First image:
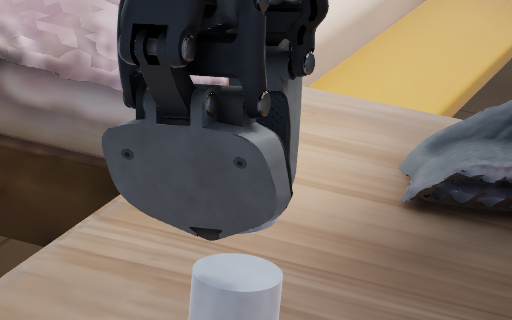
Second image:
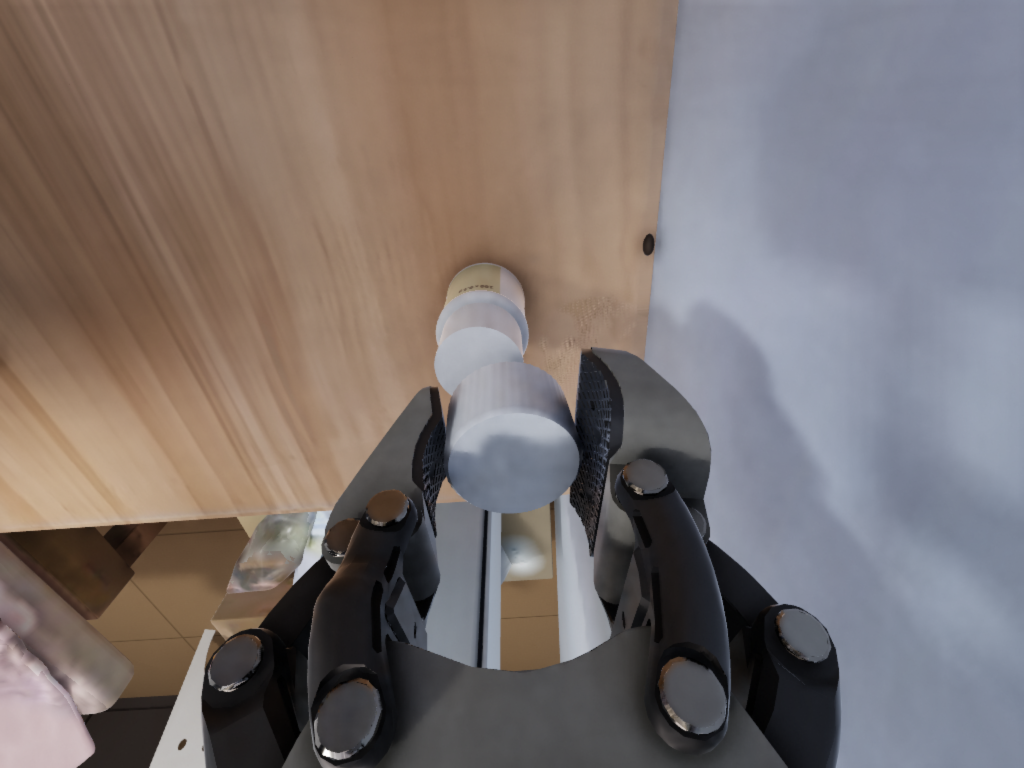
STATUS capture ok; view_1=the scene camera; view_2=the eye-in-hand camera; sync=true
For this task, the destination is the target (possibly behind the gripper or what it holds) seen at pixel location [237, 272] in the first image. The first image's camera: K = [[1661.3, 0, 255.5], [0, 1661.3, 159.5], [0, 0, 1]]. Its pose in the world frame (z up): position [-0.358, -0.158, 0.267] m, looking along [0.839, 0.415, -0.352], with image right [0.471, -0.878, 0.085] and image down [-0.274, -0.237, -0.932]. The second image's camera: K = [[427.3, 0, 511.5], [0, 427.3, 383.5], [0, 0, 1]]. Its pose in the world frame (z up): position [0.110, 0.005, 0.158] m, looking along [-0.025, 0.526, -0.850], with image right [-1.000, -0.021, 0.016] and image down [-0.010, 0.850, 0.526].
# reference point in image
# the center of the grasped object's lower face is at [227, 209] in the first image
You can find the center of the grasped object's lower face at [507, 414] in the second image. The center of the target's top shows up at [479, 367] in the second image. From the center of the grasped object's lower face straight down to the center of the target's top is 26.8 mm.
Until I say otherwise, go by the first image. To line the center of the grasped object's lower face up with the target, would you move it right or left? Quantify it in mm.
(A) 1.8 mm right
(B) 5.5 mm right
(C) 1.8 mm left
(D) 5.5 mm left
B
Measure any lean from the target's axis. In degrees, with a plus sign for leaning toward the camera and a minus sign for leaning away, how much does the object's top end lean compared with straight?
+4°
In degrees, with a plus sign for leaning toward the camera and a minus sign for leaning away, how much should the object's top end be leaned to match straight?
-4°
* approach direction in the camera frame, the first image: [-0.09, 0.93, 0.35]
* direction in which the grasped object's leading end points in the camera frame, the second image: [-0.08, -0.51, 0.85]
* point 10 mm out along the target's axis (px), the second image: [477, 382]
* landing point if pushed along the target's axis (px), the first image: [221, 280]
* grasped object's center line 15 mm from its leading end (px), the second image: [511, 445]
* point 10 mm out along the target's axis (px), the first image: [240, 246]
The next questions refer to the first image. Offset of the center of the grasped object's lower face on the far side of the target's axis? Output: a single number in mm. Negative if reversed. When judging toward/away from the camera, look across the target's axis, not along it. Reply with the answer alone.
-8.5
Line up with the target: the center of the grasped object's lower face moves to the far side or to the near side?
far side
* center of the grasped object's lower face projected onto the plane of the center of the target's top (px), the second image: [507, 370]
